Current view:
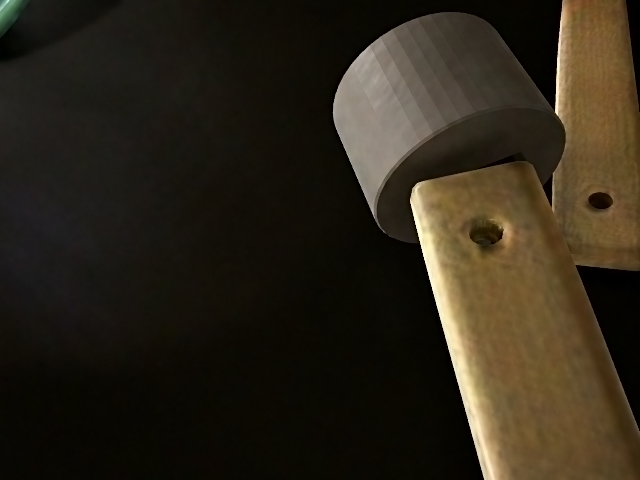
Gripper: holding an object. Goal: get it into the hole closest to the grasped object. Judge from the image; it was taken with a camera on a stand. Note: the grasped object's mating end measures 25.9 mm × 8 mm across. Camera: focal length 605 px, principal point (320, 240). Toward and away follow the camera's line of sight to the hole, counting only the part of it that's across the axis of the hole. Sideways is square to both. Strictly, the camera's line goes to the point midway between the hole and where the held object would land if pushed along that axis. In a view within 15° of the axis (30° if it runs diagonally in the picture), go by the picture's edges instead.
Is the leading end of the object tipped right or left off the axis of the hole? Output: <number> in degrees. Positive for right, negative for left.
9
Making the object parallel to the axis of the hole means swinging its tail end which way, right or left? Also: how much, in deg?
Right, 9 deg
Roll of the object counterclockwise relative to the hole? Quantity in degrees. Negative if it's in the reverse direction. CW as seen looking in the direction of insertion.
-1
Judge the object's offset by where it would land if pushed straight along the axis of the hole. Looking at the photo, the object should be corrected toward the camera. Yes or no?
No
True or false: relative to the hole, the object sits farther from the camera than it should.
False
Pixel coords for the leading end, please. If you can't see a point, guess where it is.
(467, 177)
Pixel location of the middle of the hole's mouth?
(470, 183)
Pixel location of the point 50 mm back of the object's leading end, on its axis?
(541, 413)
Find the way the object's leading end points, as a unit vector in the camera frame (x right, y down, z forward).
[-0.12, -0.84, 0.53]
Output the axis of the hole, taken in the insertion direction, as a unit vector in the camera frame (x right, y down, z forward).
[-0.28, -0.80, 0.53]
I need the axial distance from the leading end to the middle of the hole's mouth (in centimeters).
0.66 cm
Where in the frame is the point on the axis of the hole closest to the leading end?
(482, 205)
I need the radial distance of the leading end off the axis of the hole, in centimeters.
1.36 cm
